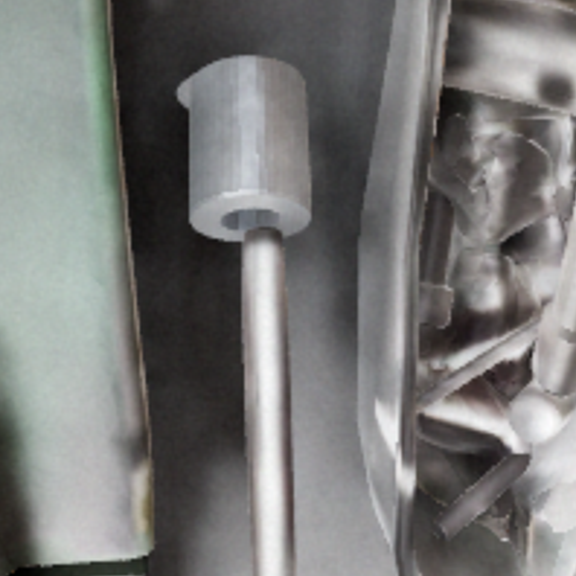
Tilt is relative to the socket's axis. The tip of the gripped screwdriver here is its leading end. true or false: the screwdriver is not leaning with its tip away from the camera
true

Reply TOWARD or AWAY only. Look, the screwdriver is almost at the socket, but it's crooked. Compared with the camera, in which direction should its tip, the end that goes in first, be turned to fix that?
AWAY

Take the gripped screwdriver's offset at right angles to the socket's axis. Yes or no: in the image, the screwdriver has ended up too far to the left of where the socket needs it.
No

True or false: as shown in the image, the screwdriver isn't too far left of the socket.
True

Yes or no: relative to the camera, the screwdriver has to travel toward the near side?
Yes

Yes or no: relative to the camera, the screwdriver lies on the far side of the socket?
Yes
